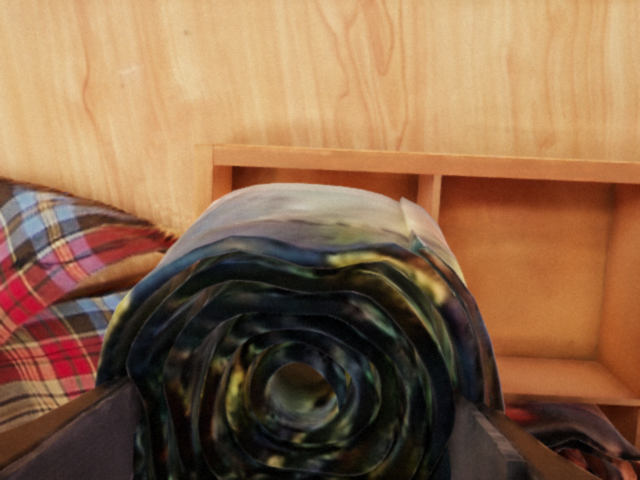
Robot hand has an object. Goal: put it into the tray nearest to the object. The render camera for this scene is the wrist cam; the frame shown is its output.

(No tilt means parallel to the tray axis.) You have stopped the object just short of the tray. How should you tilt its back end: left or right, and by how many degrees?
Right, 1.5°
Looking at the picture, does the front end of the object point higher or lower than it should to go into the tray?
higher
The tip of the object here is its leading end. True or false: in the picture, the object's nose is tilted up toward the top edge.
True
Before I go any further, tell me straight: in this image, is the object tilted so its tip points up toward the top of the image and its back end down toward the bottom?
Yes
